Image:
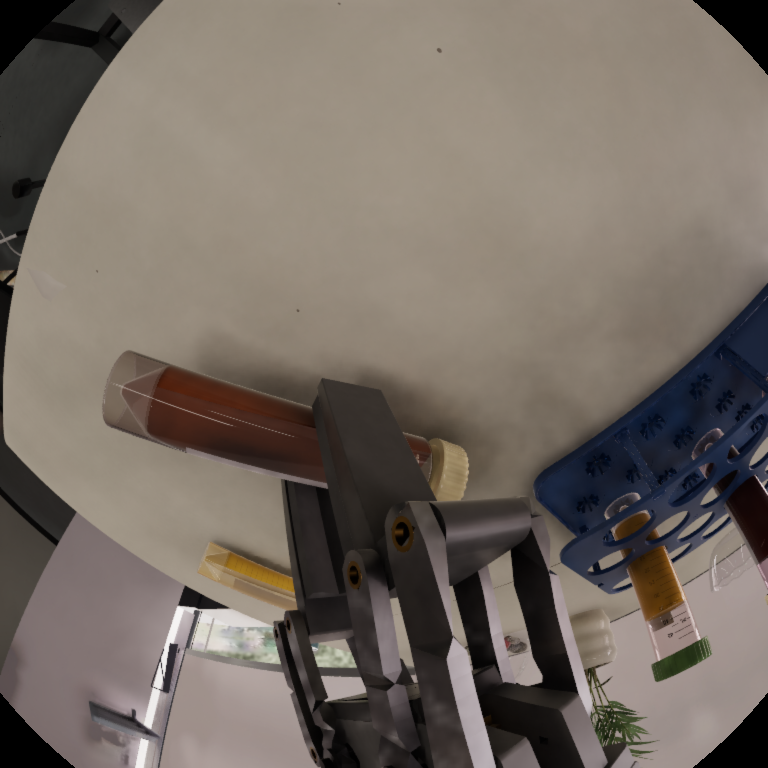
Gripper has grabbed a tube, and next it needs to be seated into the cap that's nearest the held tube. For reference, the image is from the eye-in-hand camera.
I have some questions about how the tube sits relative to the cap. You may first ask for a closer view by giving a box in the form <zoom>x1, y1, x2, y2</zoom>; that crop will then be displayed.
<zoom>150, 330, 520, 700</zoom>
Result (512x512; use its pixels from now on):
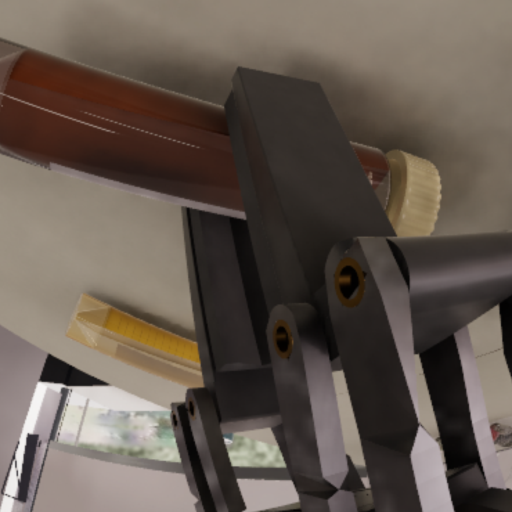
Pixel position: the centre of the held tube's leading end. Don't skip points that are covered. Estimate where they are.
(364, 193)
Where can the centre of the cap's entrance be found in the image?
(378, 204)
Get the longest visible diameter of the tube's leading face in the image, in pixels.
92 px
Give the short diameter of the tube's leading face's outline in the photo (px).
48 px
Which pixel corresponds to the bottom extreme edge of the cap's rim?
(363, 249)
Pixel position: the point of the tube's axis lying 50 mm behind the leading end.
(198, 155)
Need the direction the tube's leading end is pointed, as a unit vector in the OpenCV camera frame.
[0.88, 0.29, 0.38]
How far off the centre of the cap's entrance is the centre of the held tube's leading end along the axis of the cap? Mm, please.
4.9 mm
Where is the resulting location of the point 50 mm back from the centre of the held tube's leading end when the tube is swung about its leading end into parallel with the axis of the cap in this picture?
(200, 136)
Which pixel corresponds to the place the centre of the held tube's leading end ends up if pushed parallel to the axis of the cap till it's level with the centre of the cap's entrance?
(379, 197)
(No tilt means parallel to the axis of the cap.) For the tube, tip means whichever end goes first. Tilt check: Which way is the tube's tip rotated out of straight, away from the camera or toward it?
The tip is rotated 11° away from the camera.
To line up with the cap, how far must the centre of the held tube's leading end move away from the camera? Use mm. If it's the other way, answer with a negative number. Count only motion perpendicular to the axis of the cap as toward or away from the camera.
-0.4
